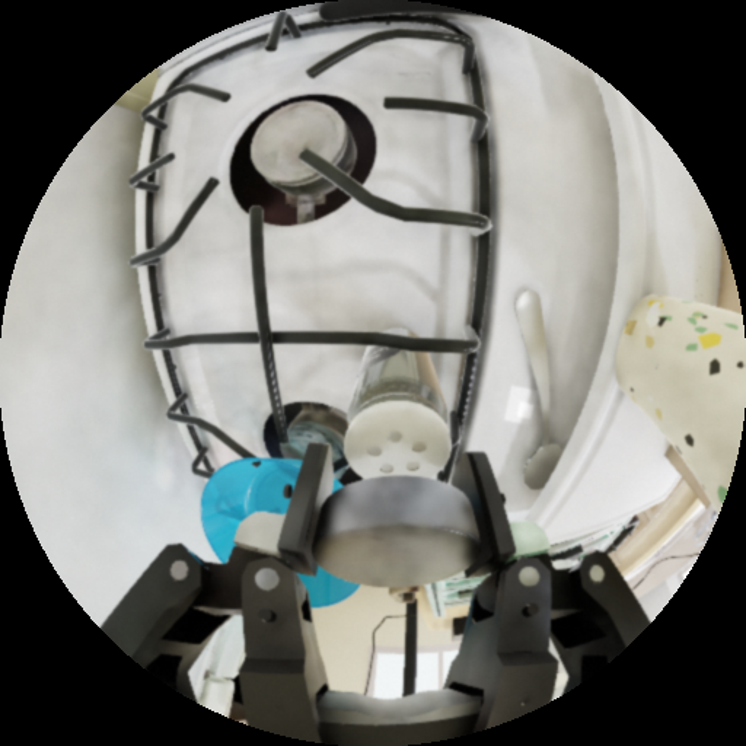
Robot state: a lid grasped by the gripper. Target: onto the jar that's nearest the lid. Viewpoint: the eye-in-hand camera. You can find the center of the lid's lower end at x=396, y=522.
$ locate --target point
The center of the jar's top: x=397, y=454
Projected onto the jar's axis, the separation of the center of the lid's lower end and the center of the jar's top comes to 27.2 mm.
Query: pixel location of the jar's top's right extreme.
x=451, y=452
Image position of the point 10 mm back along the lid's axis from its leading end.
x=396, y=552
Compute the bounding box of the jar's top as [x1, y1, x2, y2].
[344, 409, 451, 488]
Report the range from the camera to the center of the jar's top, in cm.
9.4 cm
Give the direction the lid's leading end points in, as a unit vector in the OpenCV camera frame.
[0.05, -0.42, 0.90]
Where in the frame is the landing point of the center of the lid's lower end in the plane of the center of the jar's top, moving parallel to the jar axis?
x=396, y=459
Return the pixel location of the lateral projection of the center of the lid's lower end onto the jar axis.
x=397, y=518
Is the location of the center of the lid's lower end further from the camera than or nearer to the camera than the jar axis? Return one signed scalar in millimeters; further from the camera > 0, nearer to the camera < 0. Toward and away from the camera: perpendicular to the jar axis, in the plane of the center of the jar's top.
2.3
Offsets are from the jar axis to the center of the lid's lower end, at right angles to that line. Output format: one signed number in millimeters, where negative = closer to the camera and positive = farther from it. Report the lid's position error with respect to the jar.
2.3
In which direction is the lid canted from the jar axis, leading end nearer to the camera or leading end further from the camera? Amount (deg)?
0.1° nearer
